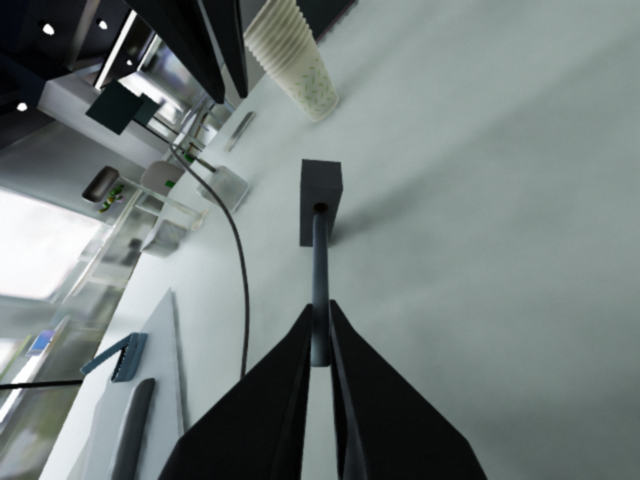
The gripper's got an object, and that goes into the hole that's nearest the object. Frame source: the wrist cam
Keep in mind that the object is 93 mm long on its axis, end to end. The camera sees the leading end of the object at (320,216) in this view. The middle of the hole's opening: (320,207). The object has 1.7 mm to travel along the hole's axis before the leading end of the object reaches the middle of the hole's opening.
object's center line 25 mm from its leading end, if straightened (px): (320,246)
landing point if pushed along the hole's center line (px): (320,215)
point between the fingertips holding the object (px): (321,310)
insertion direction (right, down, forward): [0.00, -0.86, 0.52]

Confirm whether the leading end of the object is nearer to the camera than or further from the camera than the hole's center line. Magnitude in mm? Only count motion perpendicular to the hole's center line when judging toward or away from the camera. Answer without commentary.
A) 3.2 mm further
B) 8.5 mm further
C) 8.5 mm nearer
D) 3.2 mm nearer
B

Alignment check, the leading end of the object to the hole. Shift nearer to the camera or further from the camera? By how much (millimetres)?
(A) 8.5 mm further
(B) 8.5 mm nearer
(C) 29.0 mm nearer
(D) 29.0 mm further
B

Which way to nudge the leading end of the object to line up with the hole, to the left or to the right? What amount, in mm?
0.4 mm right

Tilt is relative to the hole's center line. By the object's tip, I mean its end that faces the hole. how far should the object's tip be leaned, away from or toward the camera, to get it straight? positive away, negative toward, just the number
-3°
